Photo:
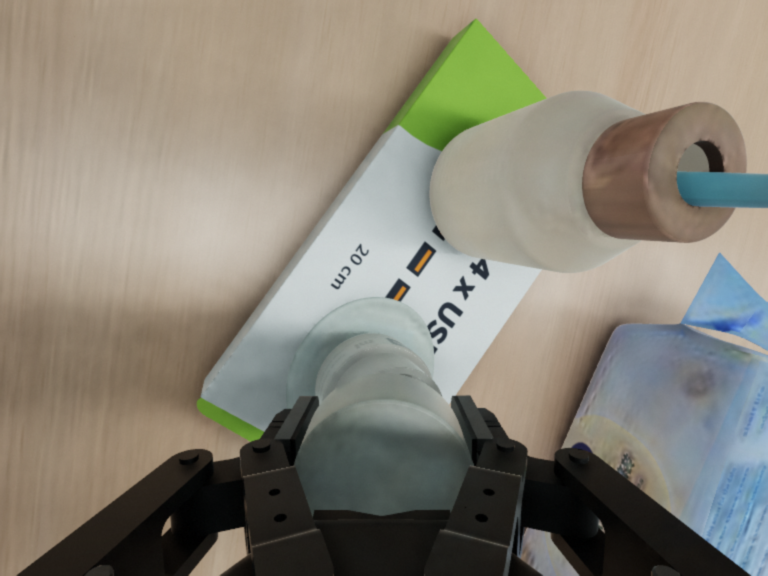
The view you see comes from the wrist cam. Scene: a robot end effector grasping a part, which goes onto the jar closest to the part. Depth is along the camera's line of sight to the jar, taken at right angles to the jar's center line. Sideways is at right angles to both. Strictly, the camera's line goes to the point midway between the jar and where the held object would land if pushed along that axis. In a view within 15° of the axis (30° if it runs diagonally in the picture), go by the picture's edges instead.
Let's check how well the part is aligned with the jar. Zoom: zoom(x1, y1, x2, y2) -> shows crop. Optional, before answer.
zoom(190, 276, 490, 576)
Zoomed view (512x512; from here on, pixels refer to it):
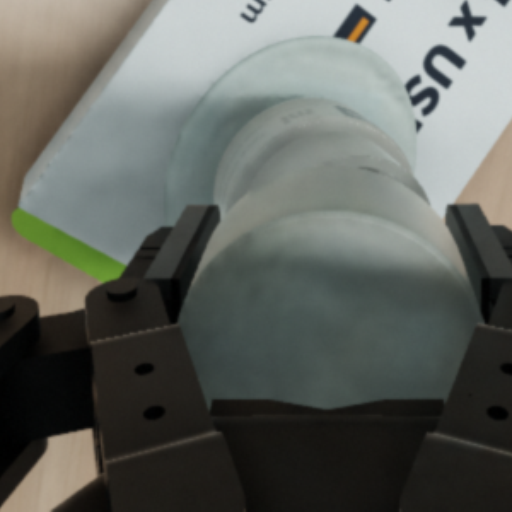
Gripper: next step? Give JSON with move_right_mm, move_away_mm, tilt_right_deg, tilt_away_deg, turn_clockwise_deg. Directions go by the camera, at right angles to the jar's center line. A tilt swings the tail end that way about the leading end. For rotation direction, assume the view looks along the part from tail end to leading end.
{"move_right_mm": 8.8, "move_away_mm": 8.1, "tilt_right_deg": 15, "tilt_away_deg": 11, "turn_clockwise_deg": 0}
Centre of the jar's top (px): (349,245)
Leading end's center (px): (331,294)
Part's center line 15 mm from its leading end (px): (331,336)
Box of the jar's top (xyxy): [257, 154, 435, 333]
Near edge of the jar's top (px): (301,174)
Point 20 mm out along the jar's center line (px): (381,288)
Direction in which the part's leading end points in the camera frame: [0.01, -0.14, 0.99]
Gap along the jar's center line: 22.6 mm
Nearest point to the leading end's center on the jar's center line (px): (386,295)
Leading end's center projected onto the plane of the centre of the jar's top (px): (300,243)
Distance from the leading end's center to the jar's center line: 12.0 mm
